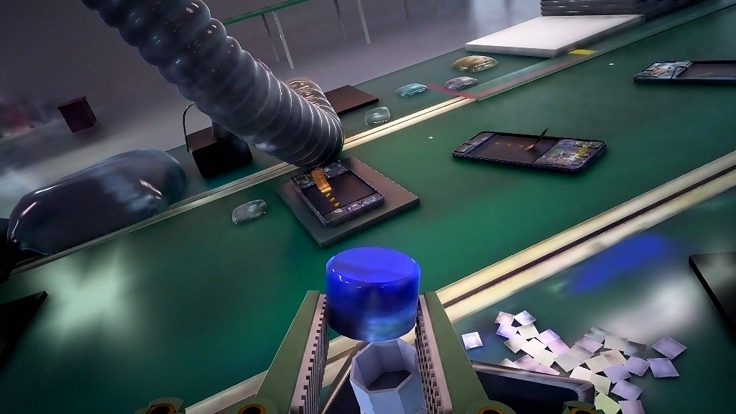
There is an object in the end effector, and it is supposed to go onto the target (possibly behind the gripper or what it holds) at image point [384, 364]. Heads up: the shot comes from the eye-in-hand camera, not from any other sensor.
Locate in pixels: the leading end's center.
x=371, y=315
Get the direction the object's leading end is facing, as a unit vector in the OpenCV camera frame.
[-0.03, 0.95, 0.31]
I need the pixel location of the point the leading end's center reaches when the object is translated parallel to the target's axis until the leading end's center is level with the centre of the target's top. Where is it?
x=383, y=355
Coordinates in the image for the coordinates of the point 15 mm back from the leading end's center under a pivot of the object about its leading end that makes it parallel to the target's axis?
x=361, y=284
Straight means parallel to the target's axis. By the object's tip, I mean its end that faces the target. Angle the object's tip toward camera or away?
away
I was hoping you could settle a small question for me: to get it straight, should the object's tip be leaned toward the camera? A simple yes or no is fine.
No
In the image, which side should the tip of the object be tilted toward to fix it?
Right
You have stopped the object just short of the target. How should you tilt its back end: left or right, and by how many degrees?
Left, 17.7°
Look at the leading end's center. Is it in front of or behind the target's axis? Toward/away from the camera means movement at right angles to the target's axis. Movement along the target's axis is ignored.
behind
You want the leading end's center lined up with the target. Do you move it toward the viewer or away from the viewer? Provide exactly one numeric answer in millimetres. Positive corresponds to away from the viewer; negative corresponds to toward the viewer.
-4
